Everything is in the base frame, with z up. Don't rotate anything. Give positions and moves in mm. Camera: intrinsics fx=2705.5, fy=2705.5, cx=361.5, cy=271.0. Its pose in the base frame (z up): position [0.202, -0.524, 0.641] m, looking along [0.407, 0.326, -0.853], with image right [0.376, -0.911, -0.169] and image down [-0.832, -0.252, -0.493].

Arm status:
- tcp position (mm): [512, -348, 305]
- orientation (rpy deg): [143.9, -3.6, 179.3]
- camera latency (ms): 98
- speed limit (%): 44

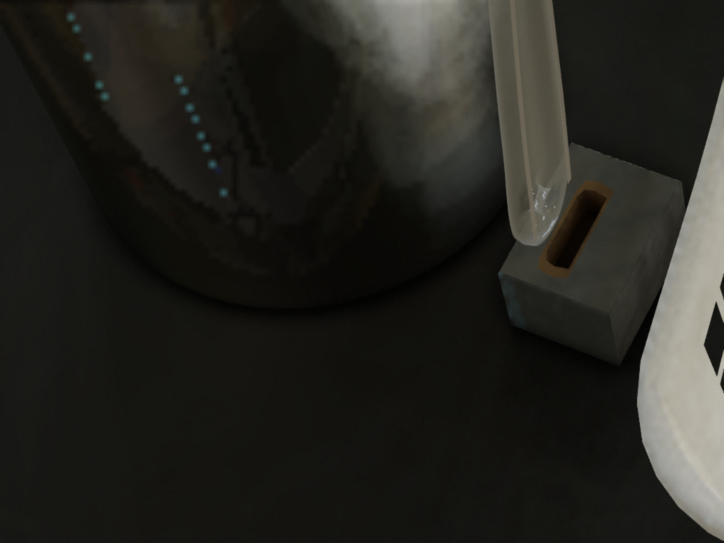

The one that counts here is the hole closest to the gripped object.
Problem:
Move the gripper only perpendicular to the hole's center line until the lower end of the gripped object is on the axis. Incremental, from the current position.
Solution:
[14, -1, 0]
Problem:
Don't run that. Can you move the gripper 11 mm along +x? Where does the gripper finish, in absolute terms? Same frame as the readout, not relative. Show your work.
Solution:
Now at [512, -348, 305]
Move by [11, 0, 0]
x: 512 + 11 = 523
y: -348 + 0 = -348
z: 305 + 0 = 305
Answer: [523, -348, 305]
